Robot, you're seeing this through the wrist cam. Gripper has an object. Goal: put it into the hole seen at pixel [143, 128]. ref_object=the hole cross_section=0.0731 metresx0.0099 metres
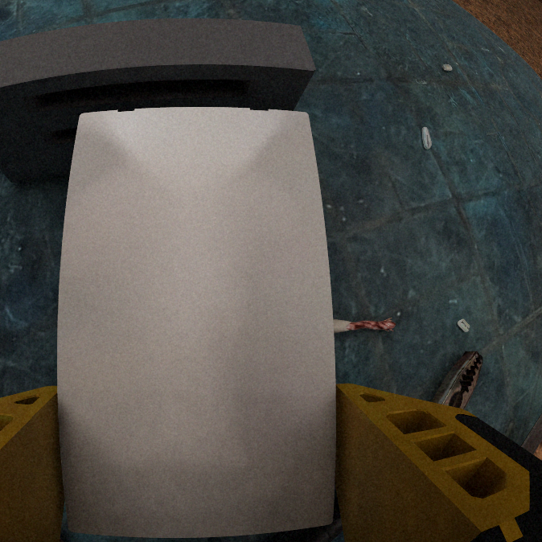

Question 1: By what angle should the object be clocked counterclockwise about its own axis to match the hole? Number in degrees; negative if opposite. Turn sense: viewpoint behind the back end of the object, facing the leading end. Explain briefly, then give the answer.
Across its leading end, its midline runs from (82, 119) to (304, 116)
Matched to the hole, that would run from (80, 114) to (301, 121)
So it's rolled about 5° counterclockwise
=> -5
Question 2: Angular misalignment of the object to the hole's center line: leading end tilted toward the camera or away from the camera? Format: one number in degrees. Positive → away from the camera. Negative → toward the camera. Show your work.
Leading end at (193, 112)
50 mm back along its center line: (194, 265)
If it were straight, that would be at (209, 266)
The difference has a component of 1.8 px toward the camera
At about 0.83 px/mm, that's 1.8 / 0.83 = 2.2 mm
Its back end leans asin(2.2 / 50) = 3° that way, so its leading end points away from the camera
=> +3
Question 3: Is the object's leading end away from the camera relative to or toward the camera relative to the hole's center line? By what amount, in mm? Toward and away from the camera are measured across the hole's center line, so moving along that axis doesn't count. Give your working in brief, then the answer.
Leading end at (193, 112), hole at (143, 128)
Gap along the axis ≈ 12.7 mm
Pushed straight in, it lands at (190, 83)
Its miss has a component of 41.0 px toward the camera
Scale that way ≈ 1.63 px/mm
Offset = 41.0 / 1.63 = 25.2 mm
=> toward, 25.2 mm
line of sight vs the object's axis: 51 deg
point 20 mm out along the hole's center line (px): (145, 172)
